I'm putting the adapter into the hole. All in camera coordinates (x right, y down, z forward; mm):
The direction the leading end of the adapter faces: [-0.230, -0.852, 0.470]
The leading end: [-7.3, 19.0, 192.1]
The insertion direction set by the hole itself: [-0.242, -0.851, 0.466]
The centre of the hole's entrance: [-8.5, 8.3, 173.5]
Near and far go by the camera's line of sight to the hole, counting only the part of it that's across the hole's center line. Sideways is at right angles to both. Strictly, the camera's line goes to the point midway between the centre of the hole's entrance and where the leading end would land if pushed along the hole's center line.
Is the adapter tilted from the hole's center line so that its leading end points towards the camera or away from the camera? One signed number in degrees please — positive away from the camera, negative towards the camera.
0
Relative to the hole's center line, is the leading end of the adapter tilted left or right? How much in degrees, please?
1° right
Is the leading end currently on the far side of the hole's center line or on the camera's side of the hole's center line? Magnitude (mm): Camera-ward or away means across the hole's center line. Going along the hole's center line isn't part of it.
21.5 mm to the far side
